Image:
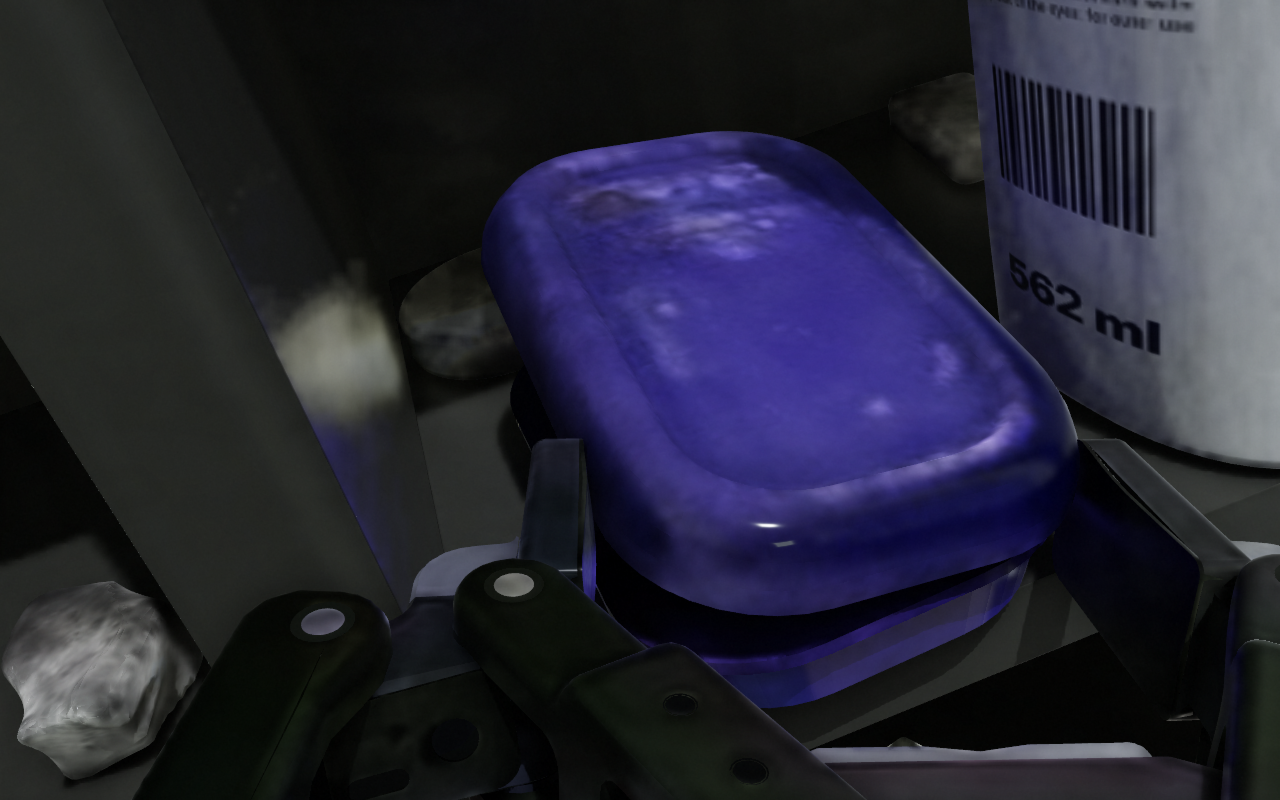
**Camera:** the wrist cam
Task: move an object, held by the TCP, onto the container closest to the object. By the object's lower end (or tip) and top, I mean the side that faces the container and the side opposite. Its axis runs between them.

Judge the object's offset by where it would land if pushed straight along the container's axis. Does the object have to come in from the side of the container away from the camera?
No

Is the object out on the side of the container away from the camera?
No

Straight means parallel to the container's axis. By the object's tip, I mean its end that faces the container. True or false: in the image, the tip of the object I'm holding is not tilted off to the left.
False

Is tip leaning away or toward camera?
away

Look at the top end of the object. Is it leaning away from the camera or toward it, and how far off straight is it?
Toward the camera, 8 degrees

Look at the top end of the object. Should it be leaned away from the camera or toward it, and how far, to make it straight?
Away from the camera, 8 degrees

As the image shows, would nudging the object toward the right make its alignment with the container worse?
Yes

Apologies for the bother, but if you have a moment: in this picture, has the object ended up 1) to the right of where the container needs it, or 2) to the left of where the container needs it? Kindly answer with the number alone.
1

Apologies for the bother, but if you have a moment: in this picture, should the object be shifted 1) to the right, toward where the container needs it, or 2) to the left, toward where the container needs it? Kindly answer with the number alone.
2
